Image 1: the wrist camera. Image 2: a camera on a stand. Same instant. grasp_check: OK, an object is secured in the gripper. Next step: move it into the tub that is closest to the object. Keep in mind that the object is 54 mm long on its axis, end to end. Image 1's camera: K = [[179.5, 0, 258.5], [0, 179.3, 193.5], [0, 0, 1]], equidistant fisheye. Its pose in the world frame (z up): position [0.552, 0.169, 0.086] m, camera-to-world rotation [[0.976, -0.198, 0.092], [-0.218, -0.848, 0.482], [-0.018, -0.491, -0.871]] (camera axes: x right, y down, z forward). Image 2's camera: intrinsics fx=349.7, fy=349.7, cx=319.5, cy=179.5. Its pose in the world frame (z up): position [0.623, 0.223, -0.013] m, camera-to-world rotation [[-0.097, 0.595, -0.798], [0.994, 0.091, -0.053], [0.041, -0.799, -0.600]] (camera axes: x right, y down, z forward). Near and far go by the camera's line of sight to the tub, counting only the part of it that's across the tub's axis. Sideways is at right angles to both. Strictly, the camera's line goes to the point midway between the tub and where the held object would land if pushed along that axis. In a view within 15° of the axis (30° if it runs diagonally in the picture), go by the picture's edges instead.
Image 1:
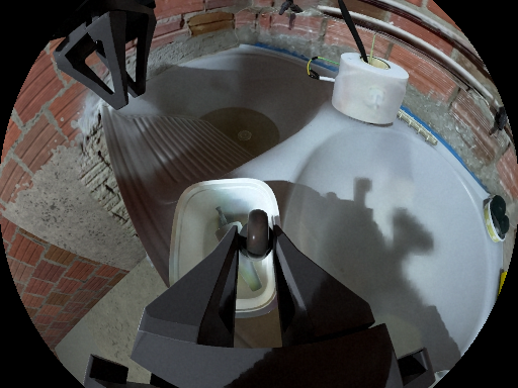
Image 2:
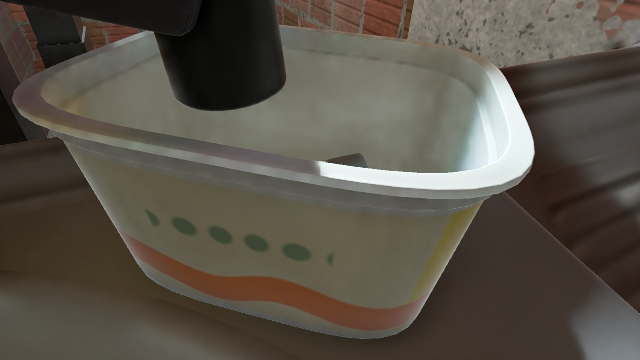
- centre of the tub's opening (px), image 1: [223, 242]
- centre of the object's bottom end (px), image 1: [254, 245]
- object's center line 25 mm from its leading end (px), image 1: [256, 239]
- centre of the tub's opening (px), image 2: [289, 69]
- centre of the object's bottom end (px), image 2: [231, 86]
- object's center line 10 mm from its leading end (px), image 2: [221, 38]
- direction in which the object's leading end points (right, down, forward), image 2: [0.05, 0.77, 0.63]
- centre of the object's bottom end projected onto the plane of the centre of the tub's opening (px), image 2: [233, 102]
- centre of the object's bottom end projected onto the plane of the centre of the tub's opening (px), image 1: [255, 247]

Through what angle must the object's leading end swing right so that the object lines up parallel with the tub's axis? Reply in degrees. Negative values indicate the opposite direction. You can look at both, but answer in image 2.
-5.5

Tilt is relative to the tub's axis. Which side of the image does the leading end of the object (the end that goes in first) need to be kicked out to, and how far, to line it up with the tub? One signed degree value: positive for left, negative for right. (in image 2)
5.5°

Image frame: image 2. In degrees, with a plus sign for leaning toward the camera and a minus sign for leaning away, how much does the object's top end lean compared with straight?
+1.7°

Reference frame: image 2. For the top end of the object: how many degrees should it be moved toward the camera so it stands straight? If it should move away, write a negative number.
-1.7°

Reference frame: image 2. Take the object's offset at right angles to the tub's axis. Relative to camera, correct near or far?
Far

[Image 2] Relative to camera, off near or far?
Near

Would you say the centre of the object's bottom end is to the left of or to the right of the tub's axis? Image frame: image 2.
left

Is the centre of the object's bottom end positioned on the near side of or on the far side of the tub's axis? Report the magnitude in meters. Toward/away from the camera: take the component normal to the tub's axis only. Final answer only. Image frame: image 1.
near side, 0.015 m

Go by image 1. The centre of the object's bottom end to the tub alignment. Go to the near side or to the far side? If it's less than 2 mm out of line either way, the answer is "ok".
far side
